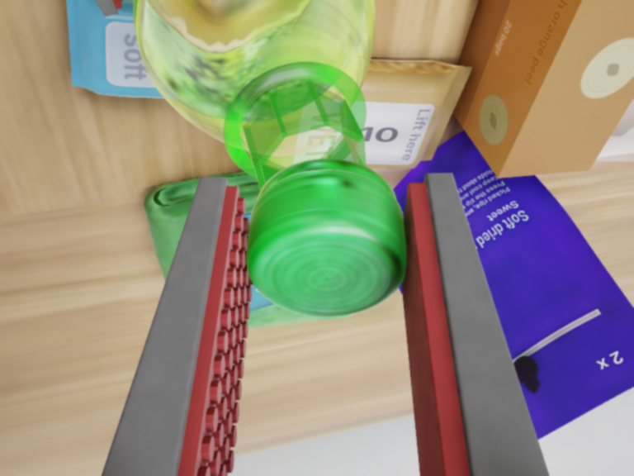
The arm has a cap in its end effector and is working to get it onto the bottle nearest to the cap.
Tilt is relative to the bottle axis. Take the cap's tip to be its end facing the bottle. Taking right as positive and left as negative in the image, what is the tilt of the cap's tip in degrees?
15°
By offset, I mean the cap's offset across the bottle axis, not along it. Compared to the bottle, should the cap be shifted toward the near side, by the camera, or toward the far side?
Toward the near side, 3.2 mm.
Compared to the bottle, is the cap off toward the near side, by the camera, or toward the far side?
Toward the far side, 3.2 mm.
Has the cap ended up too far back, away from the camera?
Yes
